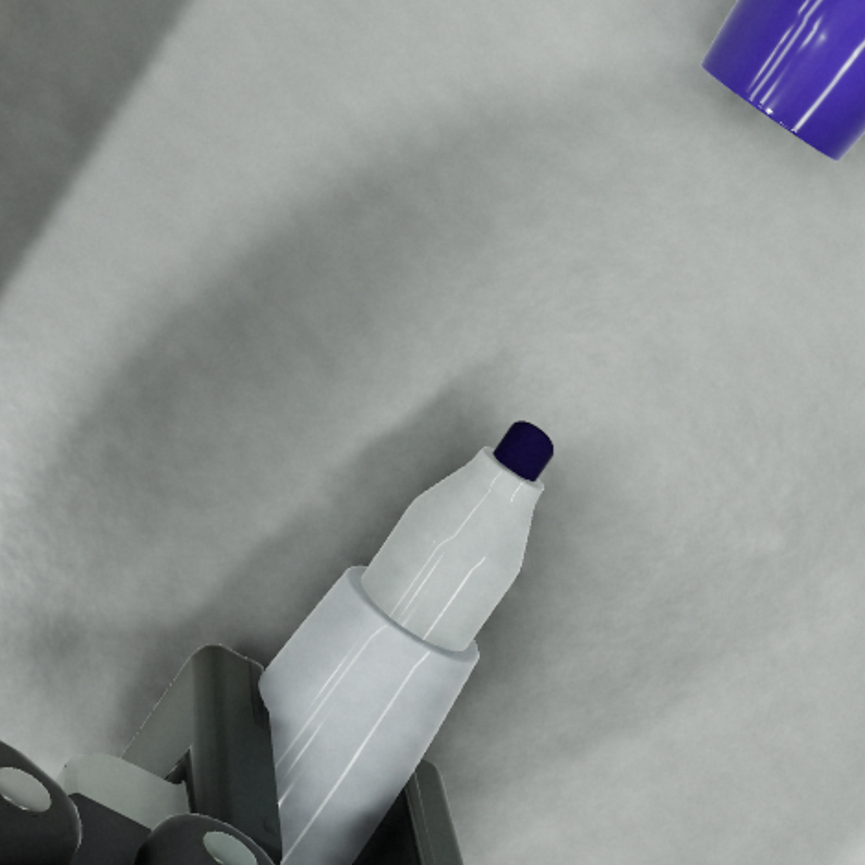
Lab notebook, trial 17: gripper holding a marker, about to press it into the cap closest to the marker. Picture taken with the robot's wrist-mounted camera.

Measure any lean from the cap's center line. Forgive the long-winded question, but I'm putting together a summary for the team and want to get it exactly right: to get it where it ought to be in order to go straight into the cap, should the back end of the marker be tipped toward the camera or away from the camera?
Away
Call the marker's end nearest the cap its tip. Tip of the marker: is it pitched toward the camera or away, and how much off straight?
Away, 2°
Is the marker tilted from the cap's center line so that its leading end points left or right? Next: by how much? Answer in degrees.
Left, 1 degree
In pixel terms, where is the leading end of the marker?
(540, 426)
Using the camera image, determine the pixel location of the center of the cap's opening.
(768, 114)
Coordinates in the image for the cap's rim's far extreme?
(769, 112)
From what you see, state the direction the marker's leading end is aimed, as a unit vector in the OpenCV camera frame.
[0.53, -0.79, -0.32]
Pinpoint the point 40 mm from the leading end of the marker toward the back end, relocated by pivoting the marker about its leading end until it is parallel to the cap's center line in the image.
(305, 753)
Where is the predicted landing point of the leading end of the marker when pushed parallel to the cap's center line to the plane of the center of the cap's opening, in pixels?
(766, 112)
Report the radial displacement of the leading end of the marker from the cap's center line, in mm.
0.2 mm
